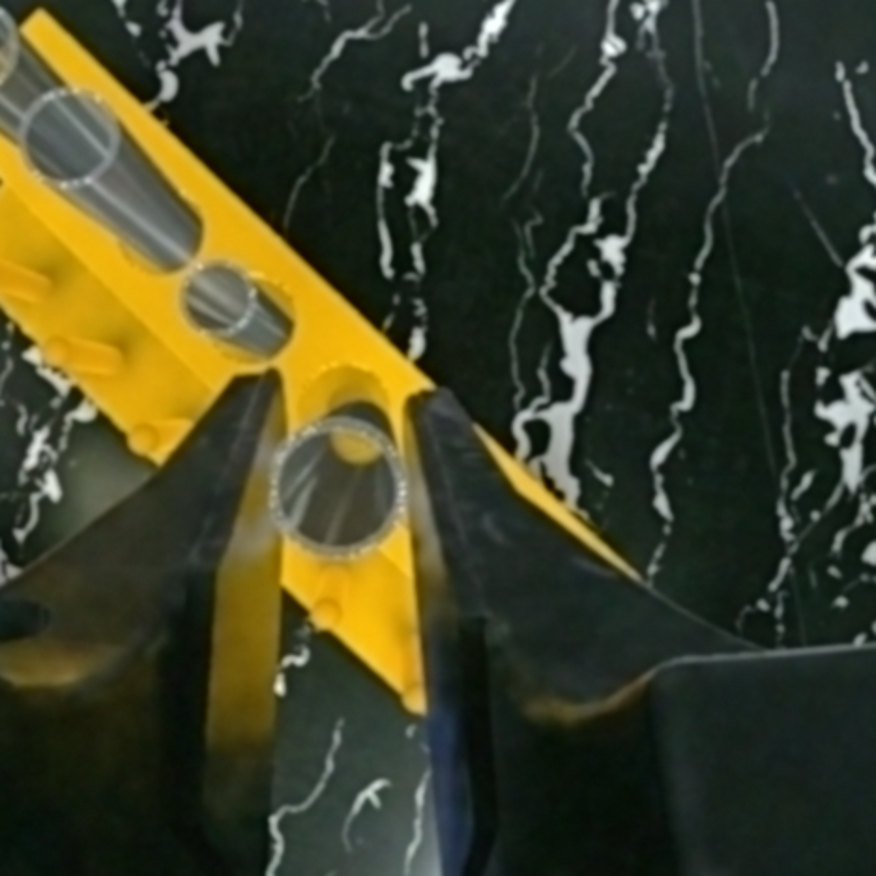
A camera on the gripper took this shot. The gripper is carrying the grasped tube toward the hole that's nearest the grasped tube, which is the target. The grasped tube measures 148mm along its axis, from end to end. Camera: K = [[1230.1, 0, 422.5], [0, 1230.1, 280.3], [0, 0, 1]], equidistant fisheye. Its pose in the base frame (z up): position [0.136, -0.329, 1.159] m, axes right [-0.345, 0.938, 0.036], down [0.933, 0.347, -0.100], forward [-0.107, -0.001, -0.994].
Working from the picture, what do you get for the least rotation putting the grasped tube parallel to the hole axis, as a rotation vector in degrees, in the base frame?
[0, -1, 0]
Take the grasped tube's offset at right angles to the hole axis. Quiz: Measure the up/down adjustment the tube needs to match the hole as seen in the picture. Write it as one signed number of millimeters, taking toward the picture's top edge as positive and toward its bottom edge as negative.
+5.3 mm
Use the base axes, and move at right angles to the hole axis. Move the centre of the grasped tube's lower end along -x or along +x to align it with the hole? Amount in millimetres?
3.6 mm -x
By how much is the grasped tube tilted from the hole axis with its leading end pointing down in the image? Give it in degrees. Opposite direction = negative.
-1
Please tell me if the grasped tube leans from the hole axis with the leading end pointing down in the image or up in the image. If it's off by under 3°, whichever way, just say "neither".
neither
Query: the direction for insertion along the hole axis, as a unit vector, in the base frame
[0.00, 0.00, -1.00]
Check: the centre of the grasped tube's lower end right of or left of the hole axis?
Right
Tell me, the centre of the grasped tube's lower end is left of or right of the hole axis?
Right
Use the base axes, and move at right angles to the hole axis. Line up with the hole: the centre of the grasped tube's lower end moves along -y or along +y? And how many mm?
5.8 mm -y
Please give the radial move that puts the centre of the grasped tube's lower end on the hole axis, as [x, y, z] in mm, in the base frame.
[-3.6, -5.8, 0.0]
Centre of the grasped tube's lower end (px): (360, 432)
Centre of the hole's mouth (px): (344, 408)
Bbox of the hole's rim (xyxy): [299, 363, 389, 453]
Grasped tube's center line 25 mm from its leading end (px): (358, 437)
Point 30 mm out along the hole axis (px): (340, 408)
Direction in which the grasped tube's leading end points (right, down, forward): [-0.03, 0.08, 1.00]
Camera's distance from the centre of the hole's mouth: 30.3 cm
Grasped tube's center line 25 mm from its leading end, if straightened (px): (358, 434)
